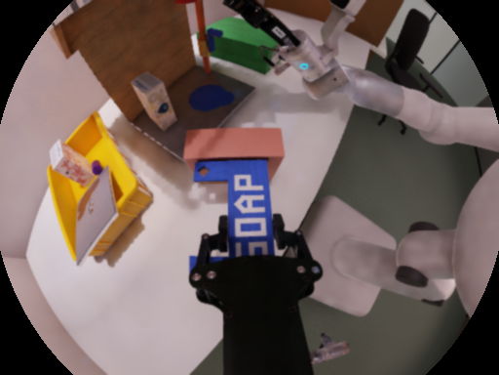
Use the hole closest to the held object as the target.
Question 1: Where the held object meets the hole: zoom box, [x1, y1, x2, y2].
[140, 120, 270, 250]
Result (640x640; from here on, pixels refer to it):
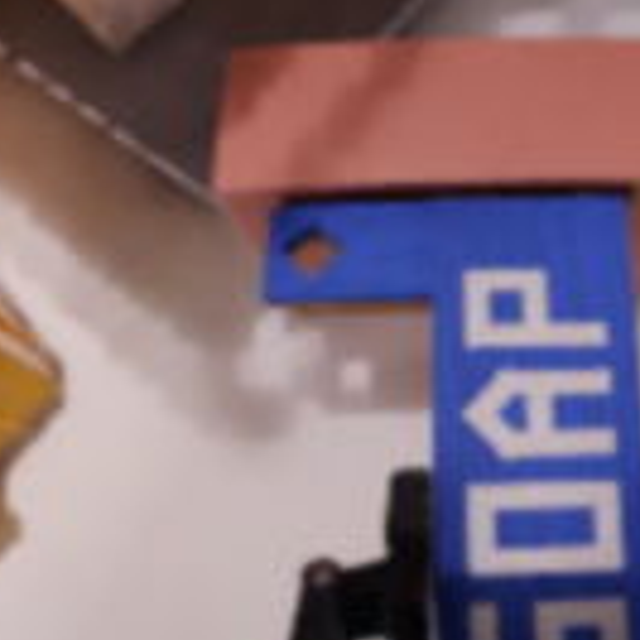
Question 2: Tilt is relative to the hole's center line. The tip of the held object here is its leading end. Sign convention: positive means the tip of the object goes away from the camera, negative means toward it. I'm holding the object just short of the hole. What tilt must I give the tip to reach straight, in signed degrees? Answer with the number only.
-7
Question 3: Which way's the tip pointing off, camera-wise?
Away from the camera.
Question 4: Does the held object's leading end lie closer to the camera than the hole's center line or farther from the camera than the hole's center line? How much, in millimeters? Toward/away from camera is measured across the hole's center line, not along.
Unclear from this view: somewhere between 4.0 mm closer and 8.0 mm farther. I'd look again from closer, or from another side.
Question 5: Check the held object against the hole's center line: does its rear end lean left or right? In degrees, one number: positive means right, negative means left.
-1
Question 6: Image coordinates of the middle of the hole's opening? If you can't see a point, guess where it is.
(457, 196)
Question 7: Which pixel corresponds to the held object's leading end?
(446, 207)
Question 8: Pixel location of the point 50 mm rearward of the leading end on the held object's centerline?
(445, 411)
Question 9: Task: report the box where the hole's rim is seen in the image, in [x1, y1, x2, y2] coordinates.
[279, 185, 637, 208]
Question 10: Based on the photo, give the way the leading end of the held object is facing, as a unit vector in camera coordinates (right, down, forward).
[-0.04, -0.92, 0.39]
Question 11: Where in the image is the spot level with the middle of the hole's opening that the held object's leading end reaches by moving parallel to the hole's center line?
(446, 195)
